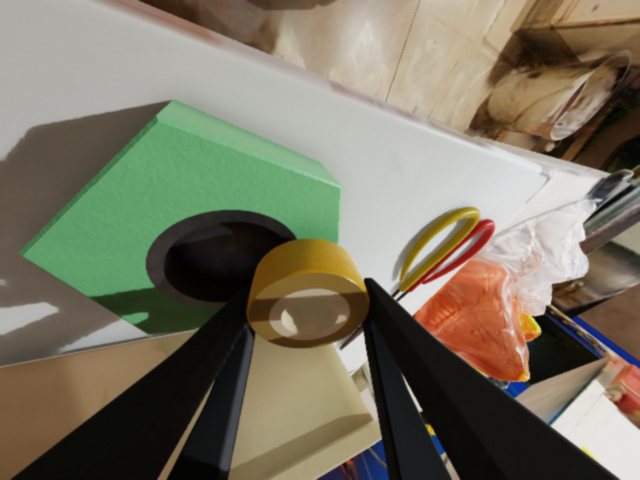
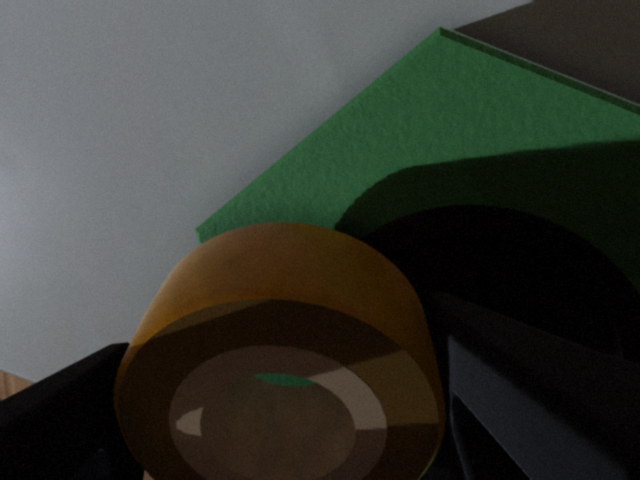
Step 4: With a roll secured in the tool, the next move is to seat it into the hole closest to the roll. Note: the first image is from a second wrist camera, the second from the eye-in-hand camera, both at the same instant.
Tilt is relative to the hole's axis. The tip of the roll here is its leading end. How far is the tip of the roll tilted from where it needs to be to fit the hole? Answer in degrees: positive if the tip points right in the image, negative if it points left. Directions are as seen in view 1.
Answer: +14°

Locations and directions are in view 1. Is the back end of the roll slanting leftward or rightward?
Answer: It slants leftward.

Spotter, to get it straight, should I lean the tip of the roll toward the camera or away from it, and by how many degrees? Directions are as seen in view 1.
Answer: Toward the camera, 10°

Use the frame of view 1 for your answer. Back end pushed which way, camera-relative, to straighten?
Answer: Away from the camera.

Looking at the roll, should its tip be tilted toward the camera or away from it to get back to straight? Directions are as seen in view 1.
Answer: toward

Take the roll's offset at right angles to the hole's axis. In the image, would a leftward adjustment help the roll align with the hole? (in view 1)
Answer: Yes

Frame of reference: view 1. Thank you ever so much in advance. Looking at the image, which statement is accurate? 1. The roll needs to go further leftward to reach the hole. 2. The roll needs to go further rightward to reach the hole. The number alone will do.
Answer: 1

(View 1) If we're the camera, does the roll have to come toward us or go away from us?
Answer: toward us

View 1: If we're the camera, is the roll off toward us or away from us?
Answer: away from us
